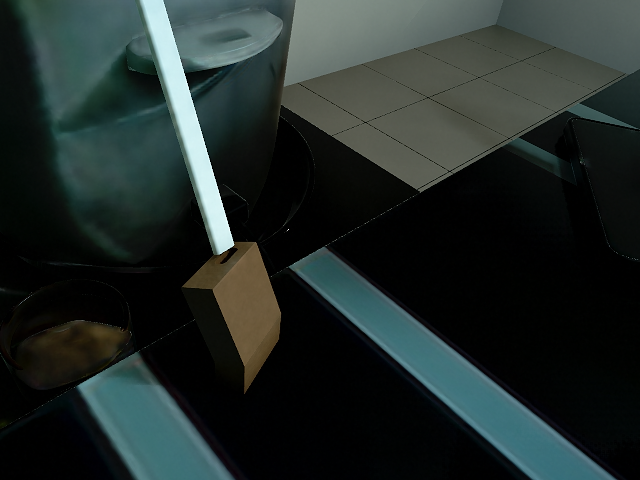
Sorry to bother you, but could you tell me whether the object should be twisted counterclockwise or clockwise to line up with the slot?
Counterclockwise

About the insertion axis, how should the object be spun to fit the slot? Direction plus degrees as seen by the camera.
CCW 10.8°

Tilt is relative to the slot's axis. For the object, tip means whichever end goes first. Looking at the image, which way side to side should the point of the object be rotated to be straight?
Right

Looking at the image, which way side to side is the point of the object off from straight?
Left

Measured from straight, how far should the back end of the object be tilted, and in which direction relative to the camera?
5.7°, toward the camera
